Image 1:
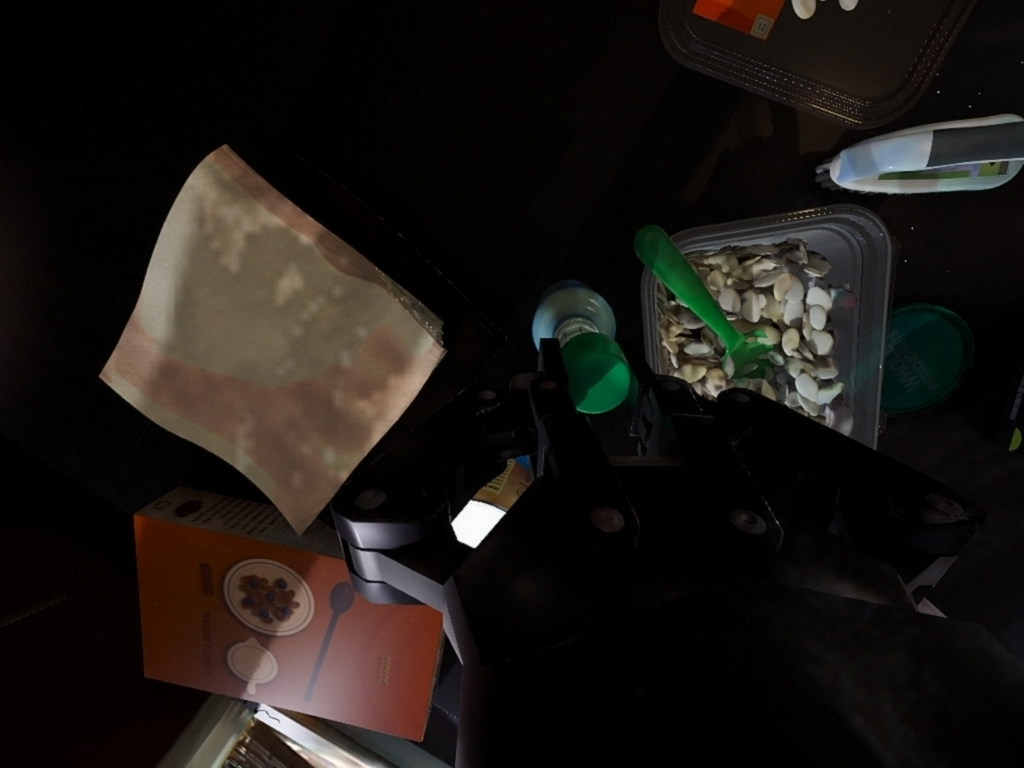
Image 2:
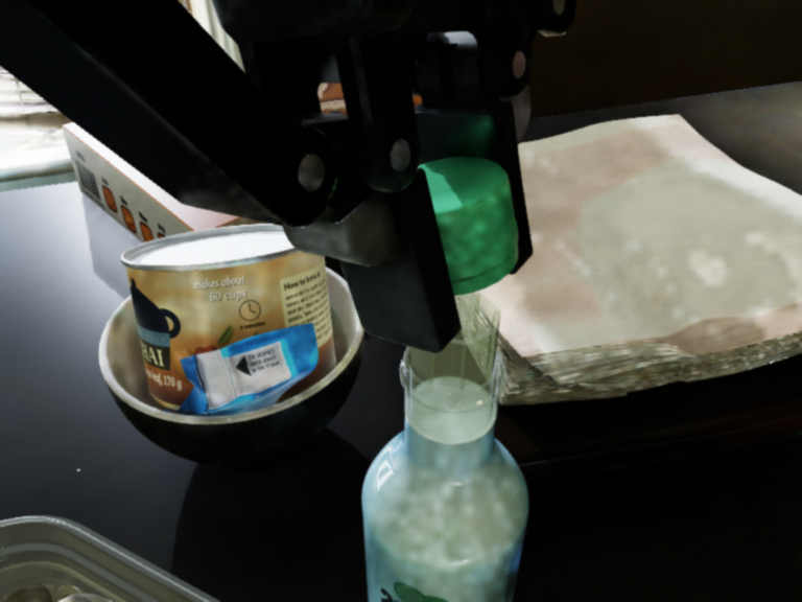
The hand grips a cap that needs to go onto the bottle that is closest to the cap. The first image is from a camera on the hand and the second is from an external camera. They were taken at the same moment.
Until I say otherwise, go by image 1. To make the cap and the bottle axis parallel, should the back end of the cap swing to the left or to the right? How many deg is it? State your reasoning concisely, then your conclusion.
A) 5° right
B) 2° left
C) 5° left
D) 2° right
Leading end at (588, 362)
10 mm back along its center line: (592, 373)
If it were straight, that would be at (590, 368)
The difference has a component of 2.5 px to the right
At about 2.77 px/mm, that's 2.5 / 2.77 = 0.9 mm
Its back end leans asin(0.9 / 10) = 5° that way, so its leading end points to the left
So: C
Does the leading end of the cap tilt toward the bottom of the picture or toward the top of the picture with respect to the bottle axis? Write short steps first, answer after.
Leading end at (588, 362)
10 mm back along its center line: (592, 373)
If it were straight, that would be at (590, 368)
The difference has a component of 5.2 px toward the bottom of the picture
At about 2.65 px/mm, that's 5.2 / 2.65 = 2.0 mm
Its back end leans asin(2.0 / 10) = 12° that way, so its leading end points toward the top of the picture
So: up
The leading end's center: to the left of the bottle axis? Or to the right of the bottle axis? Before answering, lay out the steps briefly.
Leading end at (588, 362), bottle at (580, 355)
Gap along the axis ≈ 16.3 mm
Pushed straight on, it lands at (585, 353)
Its miss has a component of 4.6 px to the right
Scale that way ≈ 2.38 px/mm
Offset = 4.6 / 2.38 = 1.9 mm
So: right
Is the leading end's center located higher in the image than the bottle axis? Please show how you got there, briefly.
Leading end at (588, 362), bottle at (580, 355)
Gap along the axis ≈ 16.3 mm
Pushed straight on, it lands at (585, 353)
Its miss has a component of 2.3 px toward the top of the picture
Scale that way ≈ 2.31 px/mm
Offset = 2.3 / 2.31 = 1.0 mm
So: yes
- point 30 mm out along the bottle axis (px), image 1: (586, 373)
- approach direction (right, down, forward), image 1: [0.09, -0.29, 0.95]
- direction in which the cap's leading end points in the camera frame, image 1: [0.00, -0.47, 0.88]
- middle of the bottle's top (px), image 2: (456, 314)
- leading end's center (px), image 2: (458, 261)
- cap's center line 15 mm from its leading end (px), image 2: (446, 198)
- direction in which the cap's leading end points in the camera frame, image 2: [0.21, 0.80, 0.57]
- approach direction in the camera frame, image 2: [0.00, 0.79, 0.62]
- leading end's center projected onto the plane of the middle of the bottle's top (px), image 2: (455, 320)
